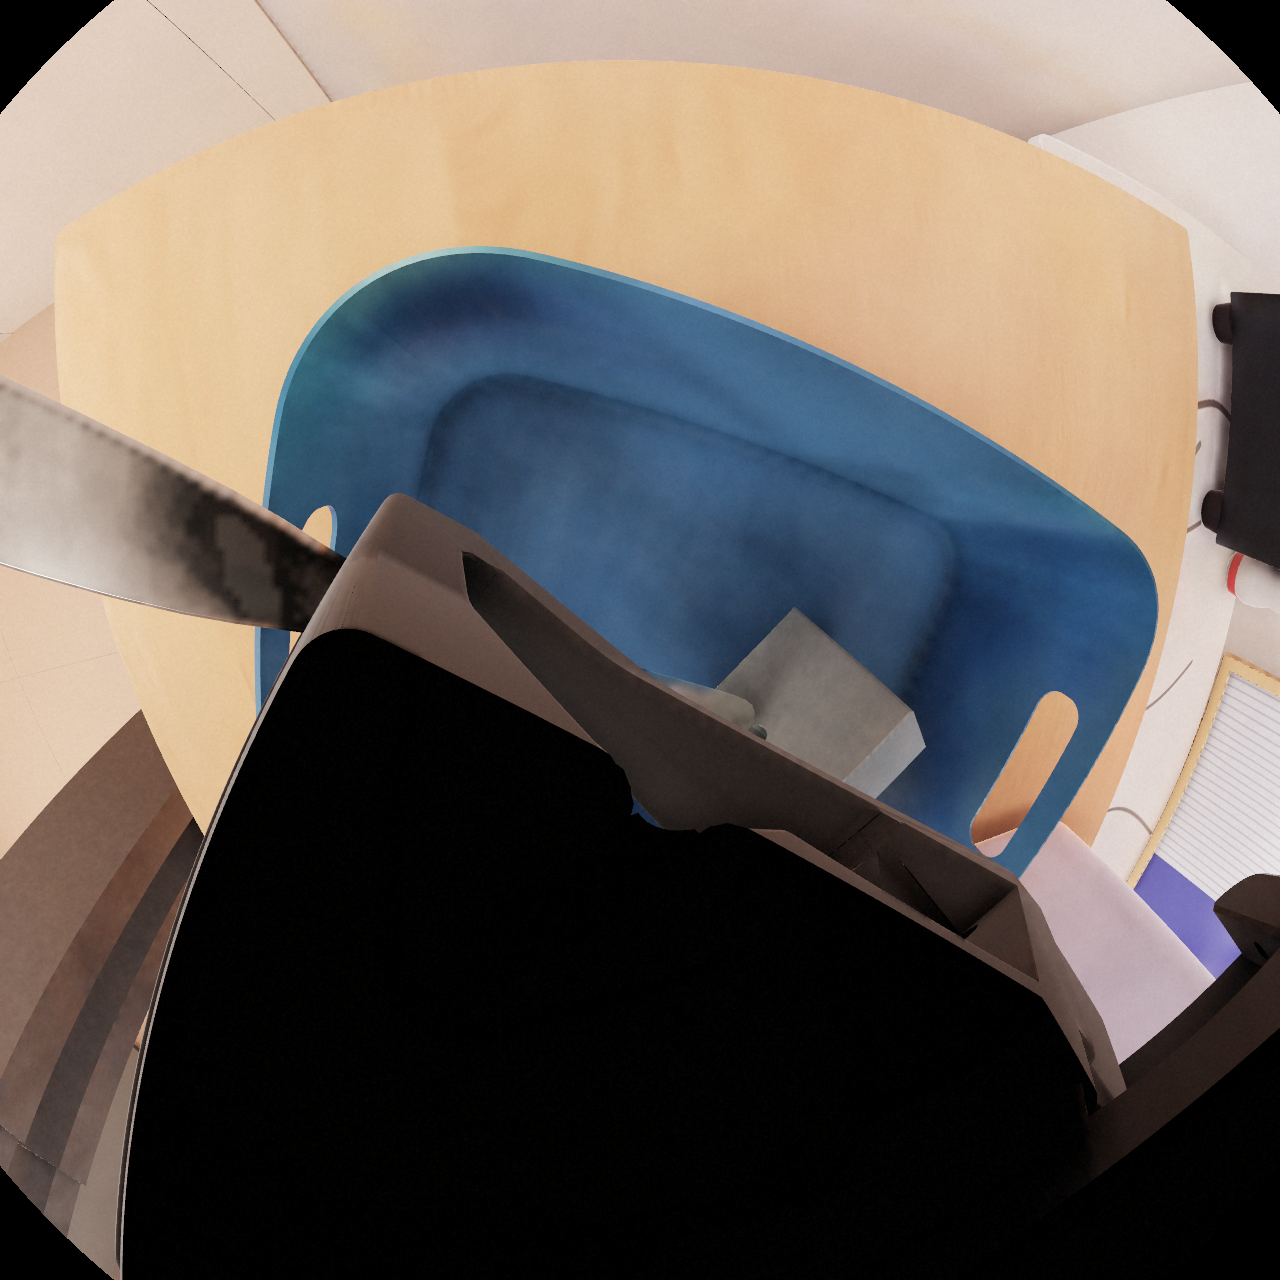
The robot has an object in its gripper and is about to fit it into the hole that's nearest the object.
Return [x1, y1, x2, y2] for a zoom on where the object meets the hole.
[670, 660, 820, 810]
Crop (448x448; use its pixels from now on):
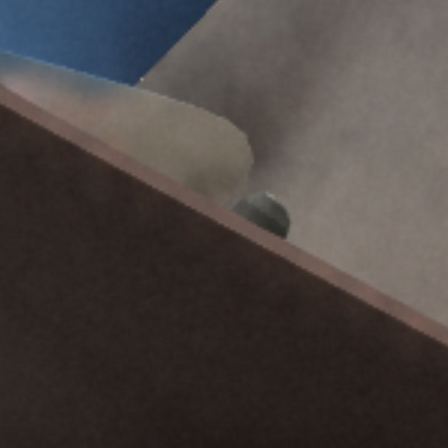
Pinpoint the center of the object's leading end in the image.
[216, 194]
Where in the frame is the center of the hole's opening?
[217, 264]
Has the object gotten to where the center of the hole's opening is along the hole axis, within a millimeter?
yes
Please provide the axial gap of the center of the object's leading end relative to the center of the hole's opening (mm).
1 mm
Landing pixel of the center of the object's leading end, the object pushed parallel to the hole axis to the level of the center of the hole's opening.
[219, 196]
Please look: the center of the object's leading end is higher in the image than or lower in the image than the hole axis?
higher
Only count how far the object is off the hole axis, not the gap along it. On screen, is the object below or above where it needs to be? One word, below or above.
above
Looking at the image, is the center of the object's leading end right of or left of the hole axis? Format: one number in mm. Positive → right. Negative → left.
1
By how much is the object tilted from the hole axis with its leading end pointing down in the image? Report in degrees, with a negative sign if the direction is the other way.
-9
